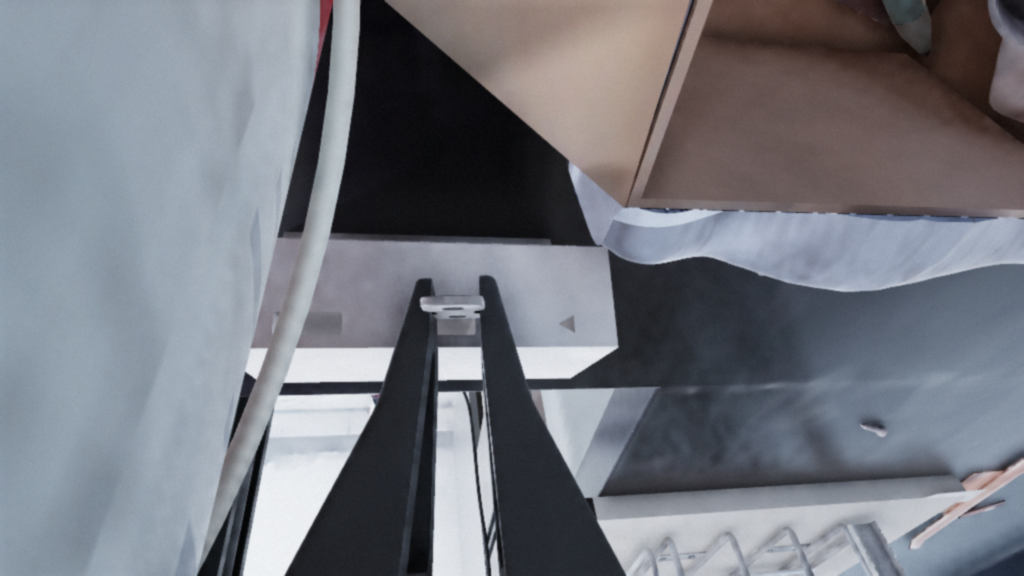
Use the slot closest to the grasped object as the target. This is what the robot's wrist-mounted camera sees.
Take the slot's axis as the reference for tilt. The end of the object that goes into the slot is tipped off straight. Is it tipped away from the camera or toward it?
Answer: away

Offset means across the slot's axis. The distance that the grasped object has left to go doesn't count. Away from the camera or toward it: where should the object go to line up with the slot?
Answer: Toward it

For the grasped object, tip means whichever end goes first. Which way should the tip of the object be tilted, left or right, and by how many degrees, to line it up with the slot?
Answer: Left, 3 degrees

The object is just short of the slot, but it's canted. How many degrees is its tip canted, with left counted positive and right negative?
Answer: -3°

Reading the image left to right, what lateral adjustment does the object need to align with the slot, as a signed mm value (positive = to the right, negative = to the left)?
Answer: -3 mm
